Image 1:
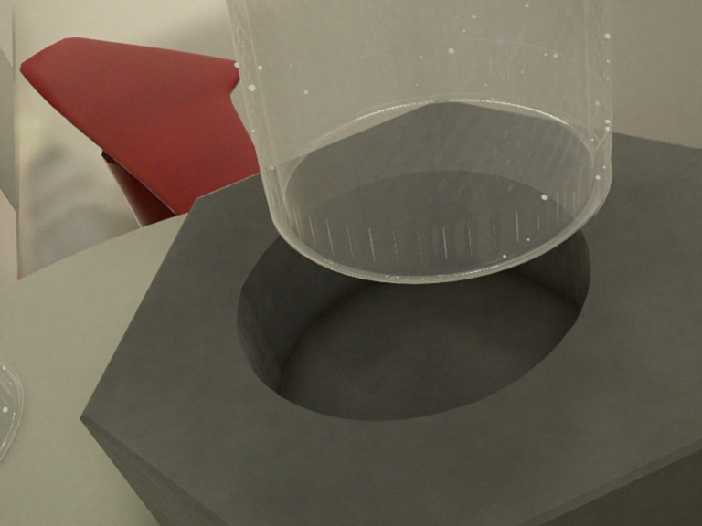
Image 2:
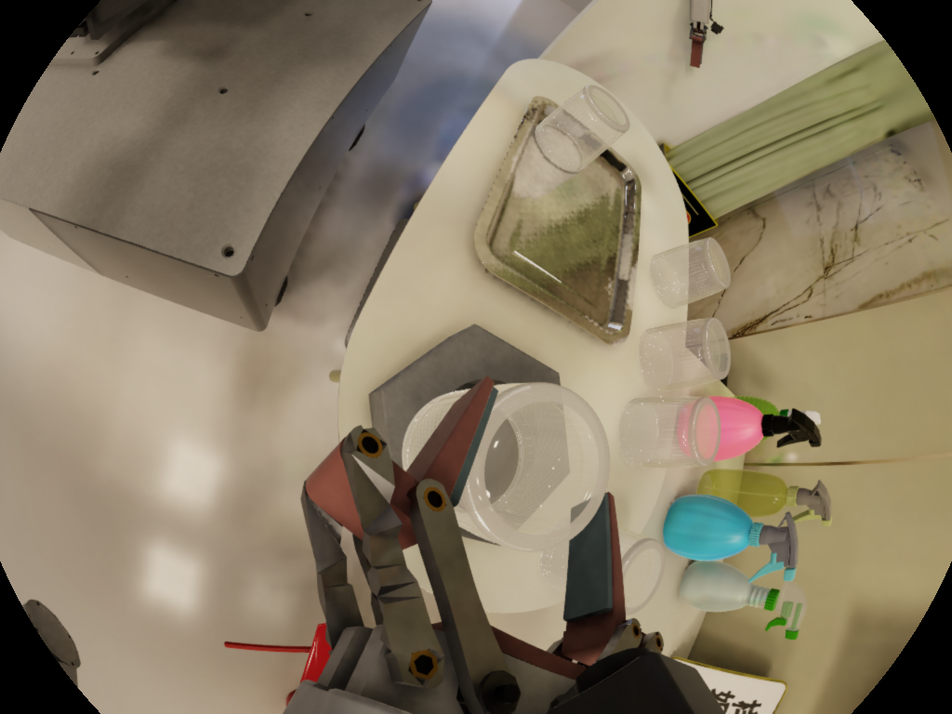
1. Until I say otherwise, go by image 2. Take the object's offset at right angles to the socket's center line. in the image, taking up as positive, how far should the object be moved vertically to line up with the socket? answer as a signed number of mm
+13 mm
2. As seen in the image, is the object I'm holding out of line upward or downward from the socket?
downward
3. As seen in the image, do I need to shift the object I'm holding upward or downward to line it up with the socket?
upward
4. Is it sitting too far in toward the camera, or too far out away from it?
Too far in toward the camera
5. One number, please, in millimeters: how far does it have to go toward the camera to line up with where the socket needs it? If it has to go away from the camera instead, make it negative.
-20 mm
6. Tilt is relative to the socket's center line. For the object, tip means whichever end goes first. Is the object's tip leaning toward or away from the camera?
It's leaning away from the camera.
